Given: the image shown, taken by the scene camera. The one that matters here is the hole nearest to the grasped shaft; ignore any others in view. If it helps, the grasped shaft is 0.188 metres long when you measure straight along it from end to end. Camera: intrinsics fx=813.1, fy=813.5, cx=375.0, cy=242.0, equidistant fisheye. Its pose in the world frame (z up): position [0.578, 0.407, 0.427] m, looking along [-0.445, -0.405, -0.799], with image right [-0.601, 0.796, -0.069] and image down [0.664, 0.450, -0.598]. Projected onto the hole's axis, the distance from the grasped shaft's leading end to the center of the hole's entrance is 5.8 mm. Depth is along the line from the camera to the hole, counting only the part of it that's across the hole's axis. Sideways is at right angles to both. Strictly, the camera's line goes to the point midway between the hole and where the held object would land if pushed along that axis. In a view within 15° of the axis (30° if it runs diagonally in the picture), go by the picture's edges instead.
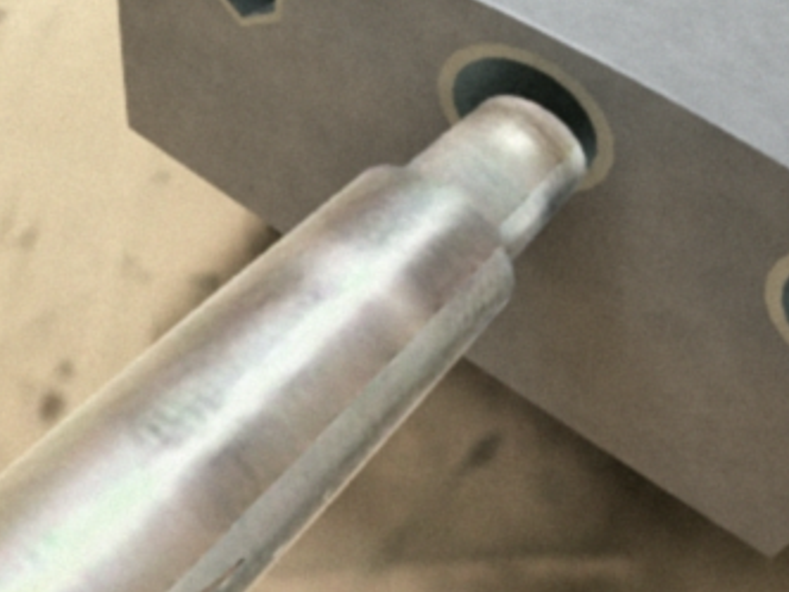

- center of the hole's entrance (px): (522, 119)
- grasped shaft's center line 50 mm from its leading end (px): (118, 531)
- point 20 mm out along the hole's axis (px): (410, 218)
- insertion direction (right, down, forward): [0.60, -0.53, 0.60]
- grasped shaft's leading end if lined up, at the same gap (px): (494, 144)
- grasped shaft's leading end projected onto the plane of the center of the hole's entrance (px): (558, 116)
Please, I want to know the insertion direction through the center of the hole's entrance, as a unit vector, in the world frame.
[-0.98, 0.00, -0.20]
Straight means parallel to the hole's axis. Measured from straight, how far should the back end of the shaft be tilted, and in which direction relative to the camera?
2°, toward the camera
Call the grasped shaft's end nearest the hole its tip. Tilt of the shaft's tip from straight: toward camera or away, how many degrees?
Toward, 2°
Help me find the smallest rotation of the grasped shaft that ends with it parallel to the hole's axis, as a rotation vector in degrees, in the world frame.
[0, -2, 1]
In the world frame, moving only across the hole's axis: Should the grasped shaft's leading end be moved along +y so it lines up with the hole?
no
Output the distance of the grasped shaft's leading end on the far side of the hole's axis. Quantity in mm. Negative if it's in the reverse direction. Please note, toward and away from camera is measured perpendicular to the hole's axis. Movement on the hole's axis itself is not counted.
-4
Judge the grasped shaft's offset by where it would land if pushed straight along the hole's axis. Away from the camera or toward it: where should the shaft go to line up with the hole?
Away from it
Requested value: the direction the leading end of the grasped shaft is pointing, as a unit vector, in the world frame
[-0.99, 0.01, -0.17]
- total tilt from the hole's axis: 2°
